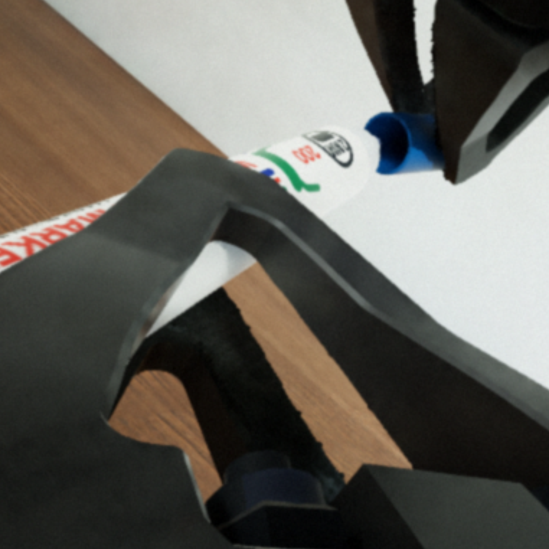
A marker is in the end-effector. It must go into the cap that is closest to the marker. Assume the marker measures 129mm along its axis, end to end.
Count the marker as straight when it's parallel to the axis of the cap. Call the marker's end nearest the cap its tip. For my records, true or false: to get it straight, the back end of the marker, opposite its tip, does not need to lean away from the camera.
False

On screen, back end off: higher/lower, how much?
Lower, 8.7°

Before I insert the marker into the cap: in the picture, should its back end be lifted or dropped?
Lifted

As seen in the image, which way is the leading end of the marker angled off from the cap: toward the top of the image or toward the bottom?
top
